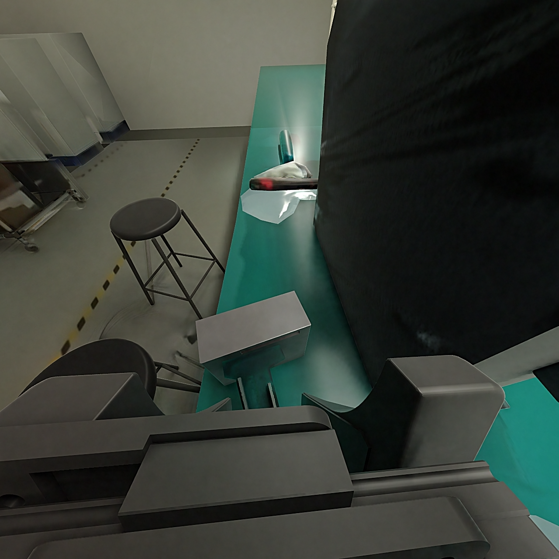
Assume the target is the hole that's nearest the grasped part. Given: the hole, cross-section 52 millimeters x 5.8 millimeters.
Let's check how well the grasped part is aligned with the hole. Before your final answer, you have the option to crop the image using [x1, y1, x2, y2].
[160, 230, 350, 420]
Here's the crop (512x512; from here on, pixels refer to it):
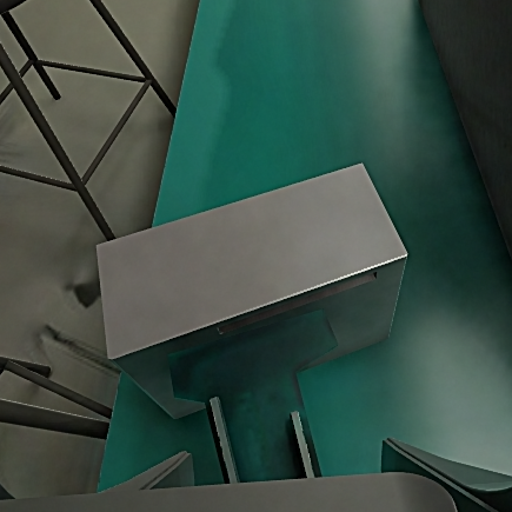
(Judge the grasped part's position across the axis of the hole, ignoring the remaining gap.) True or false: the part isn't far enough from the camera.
True
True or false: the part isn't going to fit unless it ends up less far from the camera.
False
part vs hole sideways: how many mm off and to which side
17.5 mm, left
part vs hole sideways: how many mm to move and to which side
17.5 mm, right
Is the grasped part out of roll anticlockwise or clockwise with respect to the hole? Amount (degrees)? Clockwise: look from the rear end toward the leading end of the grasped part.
Clockwise, 3 degrees
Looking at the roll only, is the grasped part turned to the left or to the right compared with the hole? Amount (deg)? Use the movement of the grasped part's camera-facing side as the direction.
Right, 3 degrees
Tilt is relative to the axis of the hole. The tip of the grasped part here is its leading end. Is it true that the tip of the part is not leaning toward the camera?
No
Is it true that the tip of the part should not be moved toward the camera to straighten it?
Yes
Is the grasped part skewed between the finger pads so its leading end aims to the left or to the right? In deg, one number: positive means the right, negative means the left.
-15
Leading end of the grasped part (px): (247, 329)
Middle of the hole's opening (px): (299, 302)
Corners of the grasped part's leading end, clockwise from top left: (167, 354), (321, 304), (321, 306), (168, 356)
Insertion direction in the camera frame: [-0.34, -0.73, 0.59]
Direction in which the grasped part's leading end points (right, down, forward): [-0.32, -0.79, 0.52]
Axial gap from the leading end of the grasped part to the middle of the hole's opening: 3.4 mm
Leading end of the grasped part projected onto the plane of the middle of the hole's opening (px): (244, 319)
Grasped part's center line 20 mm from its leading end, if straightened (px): (265, 397)
